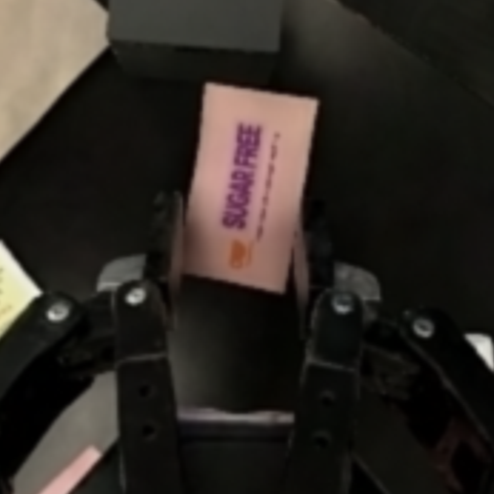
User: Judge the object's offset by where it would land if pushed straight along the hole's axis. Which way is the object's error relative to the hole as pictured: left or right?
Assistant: Right
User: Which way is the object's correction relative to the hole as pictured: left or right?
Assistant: Left
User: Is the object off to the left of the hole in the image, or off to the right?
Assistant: It's off to the right.
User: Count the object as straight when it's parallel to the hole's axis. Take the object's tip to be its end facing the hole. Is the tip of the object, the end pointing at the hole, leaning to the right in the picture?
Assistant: Yes
